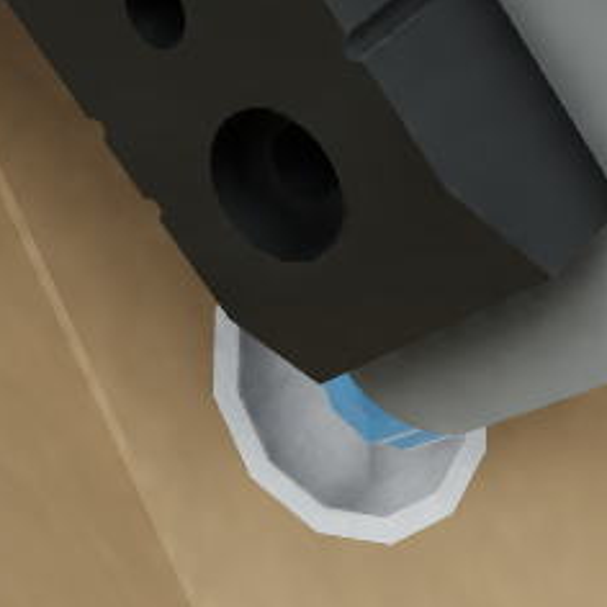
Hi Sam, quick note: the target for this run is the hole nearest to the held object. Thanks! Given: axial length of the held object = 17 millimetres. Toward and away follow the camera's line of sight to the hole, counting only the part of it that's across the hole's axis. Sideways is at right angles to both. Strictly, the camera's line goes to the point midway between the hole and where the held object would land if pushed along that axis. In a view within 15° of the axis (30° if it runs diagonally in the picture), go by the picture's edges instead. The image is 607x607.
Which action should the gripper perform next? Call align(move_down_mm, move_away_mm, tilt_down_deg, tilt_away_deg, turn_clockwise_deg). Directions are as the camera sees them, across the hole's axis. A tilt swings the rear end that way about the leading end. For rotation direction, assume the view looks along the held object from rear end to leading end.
align(0.3, 0.0, -5, 0, 0)

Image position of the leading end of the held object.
[386, 358]

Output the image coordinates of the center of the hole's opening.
[355, 381]

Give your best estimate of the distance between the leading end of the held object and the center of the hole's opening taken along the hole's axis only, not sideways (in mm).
3 mm

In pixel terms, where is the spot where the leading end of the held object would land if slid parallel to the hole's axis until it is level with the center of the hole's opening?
[354, 377]

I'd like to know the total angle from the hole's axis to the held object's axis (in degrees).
5 degrees
